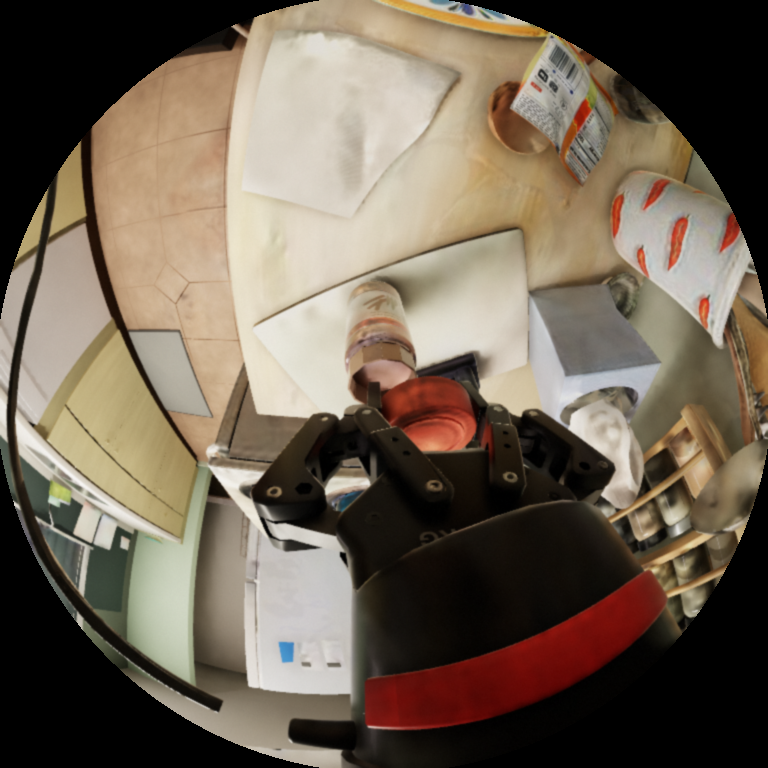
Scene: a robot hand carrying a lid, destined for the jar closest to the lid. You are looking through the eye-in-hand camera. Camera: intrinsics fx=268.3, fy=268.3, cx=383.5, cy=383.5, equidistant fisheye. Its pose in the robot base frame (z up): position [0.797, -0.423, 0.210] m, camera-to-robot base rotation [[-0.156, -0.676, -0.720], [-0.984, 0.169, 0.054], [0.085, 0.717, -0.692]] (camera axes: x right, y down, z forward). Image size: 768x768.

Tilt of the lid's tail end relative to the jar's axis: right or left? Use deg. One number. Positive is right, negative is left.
-2
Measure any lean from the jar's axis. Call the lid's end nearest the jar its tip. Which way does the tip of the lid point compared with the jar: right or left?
Right
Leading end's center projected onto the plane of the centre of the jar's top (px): (415, 373)
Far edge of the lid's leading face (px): (425, 436)
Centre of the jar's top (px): (383, 385)
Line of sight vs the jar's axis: 47 deg
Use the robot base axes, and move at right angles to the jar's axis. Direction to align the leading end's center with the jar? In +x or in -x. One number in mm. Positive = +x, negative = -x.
-6.0
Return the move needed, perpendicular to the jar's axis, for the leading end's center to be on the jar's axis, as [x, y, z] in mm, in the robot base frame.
[-6.0, 22.2, 0.0]
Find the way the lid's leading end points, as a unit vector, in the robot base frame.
[-0.03, -0.03, -1.00]
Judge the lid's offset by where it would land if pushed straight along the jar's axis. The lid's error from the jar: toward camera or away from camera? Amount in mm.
Toward camera, 5.8 mm.
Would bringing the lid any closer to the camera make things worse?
Yes
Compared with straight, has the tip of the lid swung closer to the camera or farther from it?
farther
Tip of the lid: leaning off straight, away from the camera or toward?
Away
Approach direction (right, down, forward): [-0.09, -0.72, 0.69]
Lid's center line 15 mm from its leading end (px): (427, 431)
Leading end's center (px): (423, 410)
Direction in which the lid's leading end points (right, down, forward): [-0.05, -0.70, 0.71]
